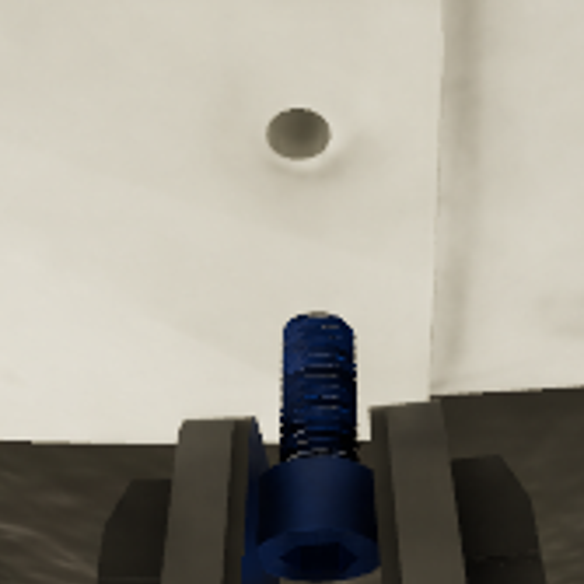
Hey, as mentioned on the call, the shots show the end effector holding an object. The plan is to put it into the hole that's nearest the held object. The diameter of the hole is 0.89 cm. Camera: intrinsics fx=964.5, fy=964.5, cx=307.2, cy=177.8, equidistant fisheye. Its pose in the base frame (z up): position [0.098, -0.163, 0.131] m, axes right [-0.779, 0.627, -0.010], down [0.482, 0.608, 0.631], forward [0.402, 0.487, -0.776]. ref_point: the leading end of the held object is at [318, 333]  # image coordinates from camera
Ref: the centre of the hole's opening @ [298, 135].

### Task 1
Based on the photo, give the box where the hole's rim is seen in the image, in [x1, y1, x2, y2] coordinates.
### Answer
[267, 109, 329, 160]

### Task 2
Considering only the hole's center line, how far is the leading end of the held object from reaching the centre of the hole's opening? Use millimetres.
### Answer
42.0 mm

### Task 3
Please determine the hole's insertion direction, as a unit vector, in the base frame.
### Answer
[0.00, 0.00, -1.00]

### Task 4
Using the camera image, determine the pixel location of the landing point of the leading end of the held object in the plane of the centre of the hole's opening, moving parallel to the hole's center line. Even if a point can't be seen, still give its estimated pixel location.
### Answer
[319, 107]

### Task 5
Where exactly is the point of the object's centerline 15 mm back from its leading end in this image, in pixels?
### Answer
[319, 453]

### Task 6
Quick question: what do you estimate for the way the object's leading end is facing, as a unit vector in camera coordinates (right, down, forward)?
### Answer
[0.00, -0.68, 0.73]

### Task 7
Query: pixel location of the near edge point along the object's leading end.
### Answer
[319, 309]

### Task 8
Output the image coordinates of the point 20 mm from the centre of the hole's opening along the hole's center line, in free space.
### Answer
[295, 229]

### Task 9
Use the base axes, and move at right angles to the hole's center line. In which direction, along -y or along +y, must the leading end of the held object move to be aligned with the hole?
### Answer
+y

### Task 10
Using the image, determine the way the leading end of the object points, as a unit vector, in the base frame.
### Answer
[-0.04, -0.05, -1.00]

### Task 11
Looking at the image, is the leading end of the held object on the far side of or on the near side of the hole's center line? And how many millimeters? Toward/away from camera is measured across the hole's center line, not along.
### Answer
4.9 mm to the near side

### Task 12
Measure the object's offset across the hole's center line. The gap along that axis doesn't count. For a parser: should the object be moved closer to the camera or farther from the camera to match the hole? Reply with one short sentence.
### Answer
It should be moved farther from the camera.

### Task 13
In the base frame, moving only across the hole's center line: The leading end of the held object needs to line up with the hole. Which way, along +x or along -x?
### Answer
+x

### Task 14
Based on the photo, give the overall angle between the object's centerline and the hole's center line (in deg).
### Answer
4
